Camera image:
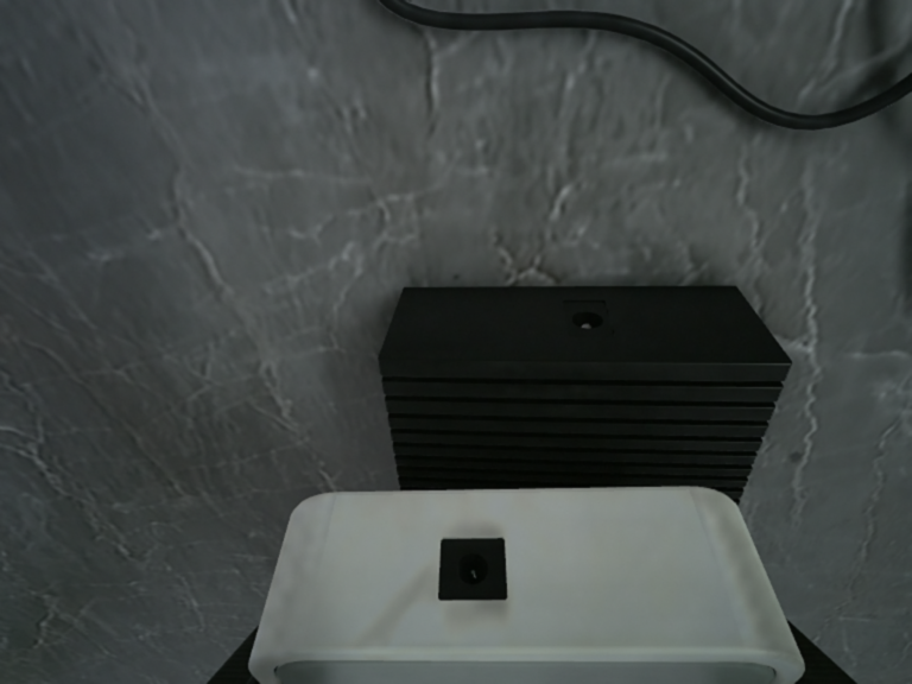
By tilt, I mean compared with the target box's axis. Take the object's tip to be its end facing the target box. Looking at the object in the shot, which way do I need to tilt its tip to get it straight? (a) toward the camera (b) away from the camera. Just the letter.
b
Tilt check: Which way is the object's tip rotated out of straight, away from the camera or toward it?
The tip is rotated 8° toward the camera.
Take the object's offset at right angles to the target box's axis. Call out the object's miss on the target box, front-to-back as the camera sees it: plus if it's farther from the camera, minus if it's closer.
-11 mm
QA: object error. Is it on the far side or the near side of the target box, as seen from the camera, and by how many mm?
Near side, 11 mm
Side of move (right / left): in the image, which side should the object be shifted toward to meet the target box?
Right
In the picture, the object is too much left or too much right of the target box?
Too much left
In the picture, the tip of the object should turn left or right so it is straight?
right
